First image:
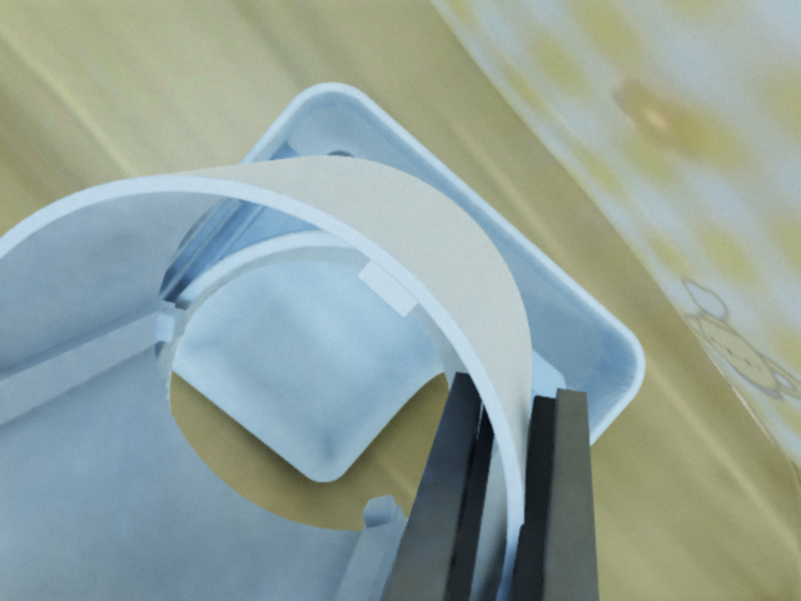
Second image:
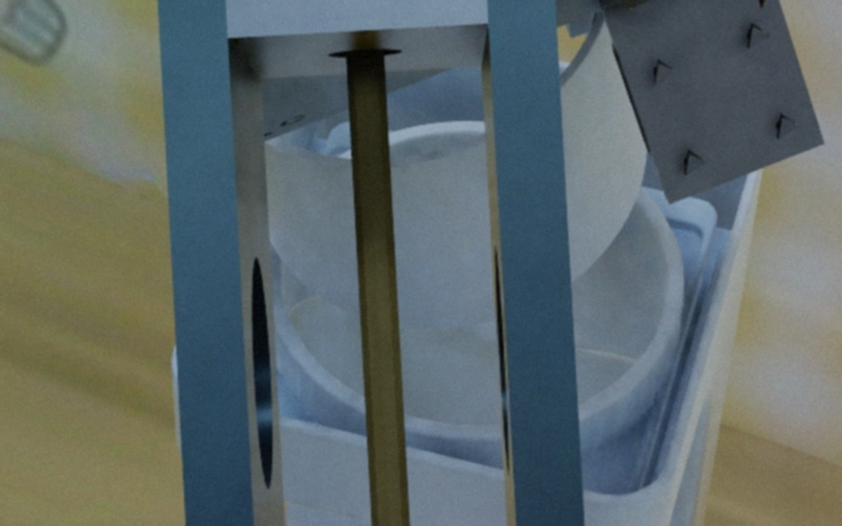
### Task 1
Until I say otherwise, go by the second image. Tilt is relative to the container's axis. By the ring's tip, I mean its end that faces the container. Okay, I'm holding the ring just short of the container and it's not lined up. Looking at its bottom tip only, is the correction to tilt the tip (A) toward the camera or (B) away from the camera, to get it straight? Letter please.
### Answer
A
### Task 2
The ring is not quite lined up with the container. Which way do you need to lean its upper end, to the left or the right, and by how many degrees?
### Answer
To the right, 10°
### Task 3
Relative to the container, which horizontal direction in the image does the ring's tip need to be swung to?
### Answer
Left
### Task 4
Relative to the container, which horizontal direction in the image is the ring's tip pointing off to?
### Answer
Right
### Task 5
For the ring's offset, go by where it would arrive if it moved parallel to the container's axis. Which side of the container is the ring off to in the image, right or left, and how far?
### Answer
Left, 7.6 mm
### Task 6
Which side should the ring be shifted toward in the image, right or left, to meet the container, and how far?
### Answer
Right, 7.6 mm
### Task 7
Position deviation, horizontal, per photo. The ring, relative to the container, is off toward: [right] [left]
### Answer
Left
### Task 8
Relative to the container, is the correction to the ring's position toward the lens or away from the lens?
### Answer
Toward the lens
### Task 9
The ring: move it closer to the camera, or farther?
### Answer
Closer
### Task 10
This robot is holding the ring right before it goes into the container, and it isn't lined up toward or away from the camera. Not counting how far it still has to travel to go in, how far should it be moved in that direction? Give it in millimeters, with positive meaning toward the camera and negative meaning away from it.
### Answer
+12.4 mm
